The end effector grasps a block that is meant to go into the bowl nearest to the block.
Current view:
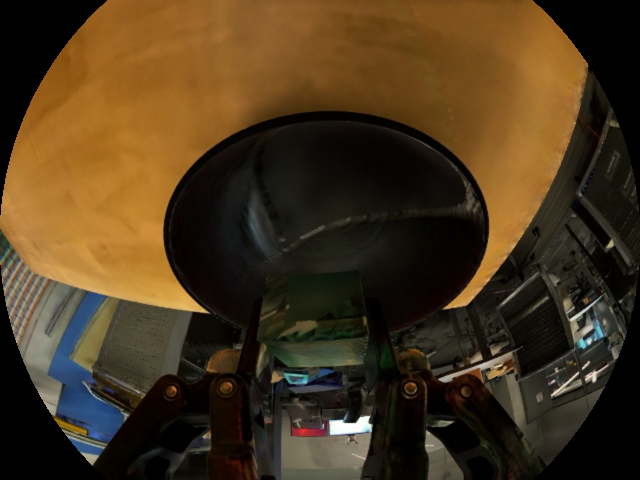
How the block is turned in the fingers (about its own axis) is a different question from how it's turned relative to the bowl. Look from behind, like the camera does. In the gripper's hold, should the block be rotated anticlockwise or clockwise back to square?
It should be rotated clockwise by 8.3 degrees.

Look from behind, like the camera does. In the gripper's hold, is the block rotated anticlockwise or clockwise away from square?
It's rotated anticlockwise by 8.3 degrees.

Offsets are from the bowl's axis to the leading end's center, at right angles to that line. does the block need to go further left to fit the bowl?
no

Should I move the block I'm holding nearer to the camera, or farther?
I should move it farther.

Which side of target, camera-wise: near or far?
Near.
